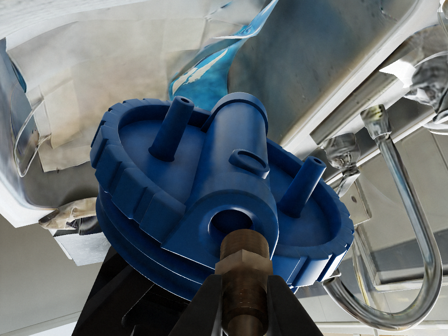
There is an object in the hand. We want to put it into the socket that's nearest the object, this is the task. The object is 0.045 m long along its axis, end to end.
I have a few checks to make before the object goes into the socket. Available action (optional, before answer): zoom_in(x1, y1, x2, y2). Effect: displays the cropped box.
zoom_in(120, 116, 340, 336)
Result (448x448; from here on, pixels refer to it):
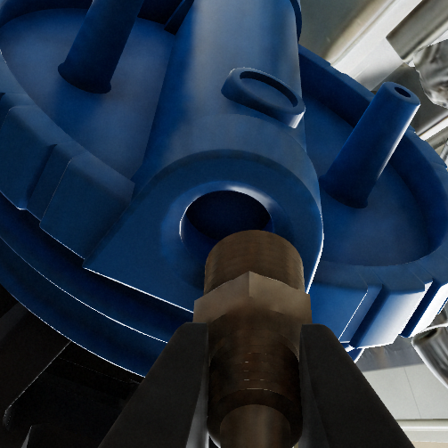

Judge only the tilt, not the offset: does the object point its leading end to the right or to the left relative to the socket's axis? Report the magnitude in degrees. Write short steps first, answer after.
Leading end at (254, 267)
30 mm back along its center line: (255, 435)
If it were straight, that would be at (251, 421)
The difference has a component of 4.7 px to the right
At about 9.19 px/mm, that's 4.7 / 9.19 = 0.5 mm
Its tail end leans asin(0.5 / 30) = 1° that way, so its leading end points to the left
=> 1 deg left

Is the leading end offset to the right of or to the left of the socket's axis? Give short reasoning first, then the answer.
Leading end at (254, 267), socket at (226, 239)
Gap along the axis ≈ 7.2 mm
Pushed straight in, it lands at (254, 239)
Its miss has a component of 28.3 px to the right
Scale that way ≈ 6.94 px/mm
Offset = 28.3 / 6.94 = 4.1 mm
=> right

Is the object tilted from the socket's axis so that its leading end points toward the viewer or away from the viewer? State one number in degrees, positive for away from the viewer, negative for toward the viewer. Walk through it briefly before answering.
If it were straight, the object would be seen about 33° from end-on
It's seen about 37° from end-on
Its tail end leans 37 - 33 = 4° away from the viewer, so its leading end points toward the viewer
=> -4

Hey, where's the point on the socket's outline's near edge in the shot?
(228, 186)

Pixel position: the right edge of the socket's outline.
(286, 242)

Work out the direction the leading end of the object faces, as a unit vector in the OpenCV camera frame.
[0.03, -0.47, 0.88]

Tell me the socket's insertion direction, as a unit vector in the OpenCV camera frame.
[0.05, -0.40, 0.91]

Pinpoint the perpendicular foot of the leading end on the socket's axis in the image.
(224, 267)

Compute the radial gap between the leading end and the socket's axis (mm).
4.1
